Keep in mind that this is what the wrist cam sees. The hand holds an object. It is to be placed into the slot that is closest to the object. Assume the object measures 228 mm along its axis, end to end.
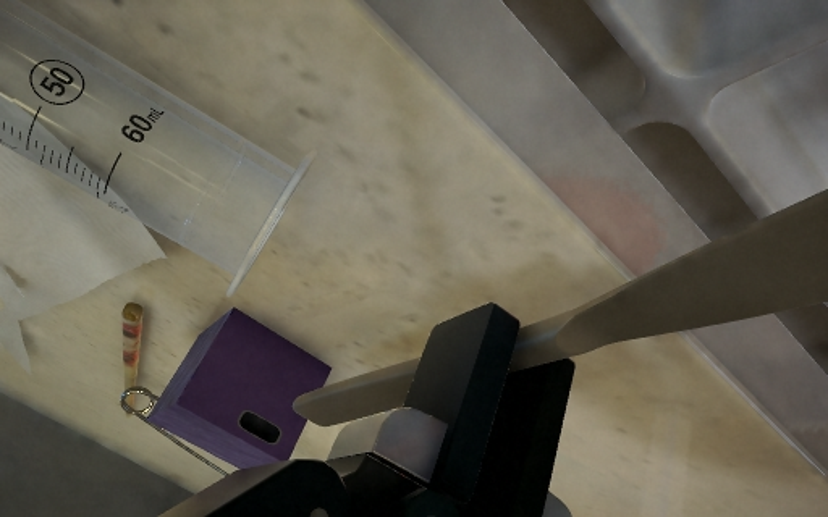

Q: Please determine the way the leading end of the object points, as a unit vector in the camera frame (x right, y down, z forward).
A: [-0.54, 0.32, 0.78]

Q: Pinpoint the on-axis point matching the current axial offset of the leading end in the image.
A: (293, 417)

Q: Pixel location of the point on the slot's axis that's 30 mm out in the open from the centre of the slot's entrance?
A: (292, 418)

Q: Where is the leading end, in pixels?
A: (308, 412)

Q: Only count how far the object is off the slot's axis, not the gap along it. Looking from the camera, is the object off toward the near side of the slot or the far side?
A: Far side

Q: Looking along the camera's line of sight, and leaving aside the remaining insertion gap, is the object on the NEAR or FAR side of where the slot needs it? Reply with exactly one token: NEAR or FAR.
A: FAR

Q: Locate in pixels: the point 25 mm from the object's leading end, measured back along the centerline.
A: (342, 402)

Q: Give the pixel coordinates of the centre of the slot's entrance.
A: (260, 427)

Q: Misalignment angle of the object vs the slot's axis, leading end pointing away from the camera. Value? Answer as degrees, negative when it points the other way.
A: 0

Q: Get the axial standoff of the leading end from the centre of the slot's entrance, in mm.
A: 30.7

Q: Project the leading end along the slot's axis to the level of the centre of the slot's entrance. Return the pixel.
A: (274, 423)

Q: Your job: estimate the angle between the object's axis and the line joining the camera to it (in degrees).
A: 25

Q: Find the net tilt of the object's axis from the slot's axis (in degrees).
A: 0
